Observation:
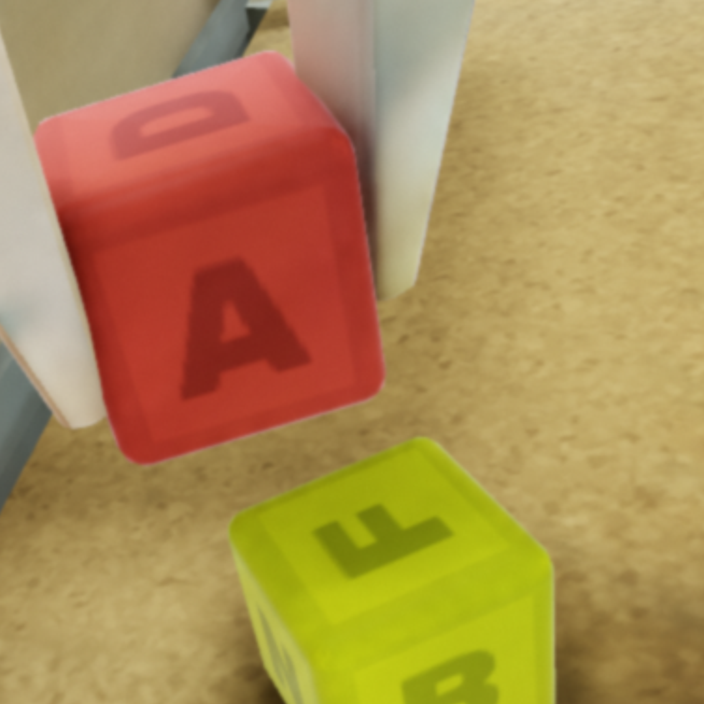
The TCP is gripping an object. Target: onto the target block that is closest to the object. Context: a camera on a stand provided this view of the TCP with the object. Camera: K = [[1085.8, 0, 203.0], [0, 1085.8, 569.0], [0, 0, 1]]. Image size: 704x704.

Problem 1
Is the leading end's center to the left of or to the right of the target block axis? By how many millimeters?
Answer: 14.2 mm left
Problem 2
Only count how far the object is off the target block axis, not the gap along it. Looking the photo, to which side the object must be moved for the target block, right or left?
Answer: Right
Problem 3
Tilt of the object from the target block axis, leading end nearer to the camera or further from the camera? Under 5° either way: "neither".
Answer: neither
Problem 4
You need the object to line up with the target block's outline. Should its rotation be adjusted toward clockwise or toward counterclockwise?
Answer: It should be adjusted toward counterclockwise.
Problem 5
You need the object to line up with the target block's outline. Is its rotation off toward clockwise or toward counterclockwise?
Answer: It's off toward clockwise.
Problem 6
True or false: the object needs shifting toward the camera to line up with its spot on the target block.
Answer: True
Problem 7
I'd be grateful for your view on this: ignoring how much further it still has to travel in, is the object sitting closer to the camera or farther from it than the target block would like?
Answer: farther
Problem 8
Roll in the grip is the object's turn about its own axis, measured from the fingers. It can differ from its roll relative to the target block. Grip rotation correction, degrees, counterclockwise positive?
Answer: +11.3°
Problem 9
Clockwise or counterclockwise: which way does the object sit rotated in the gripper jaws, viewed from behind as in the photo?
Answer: Clockwise
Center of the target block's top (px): (376, 529)
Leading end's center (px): (236, 373)
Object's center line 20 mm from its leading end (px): (201, 237)
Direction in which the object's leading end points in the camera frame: [0.23, 0.72, 0.66]
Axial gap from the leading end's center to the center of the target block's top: 18.7 mm
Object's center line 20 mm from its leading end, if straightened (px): (202, 237)
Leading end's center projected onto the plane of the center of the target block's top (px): (262, 481)
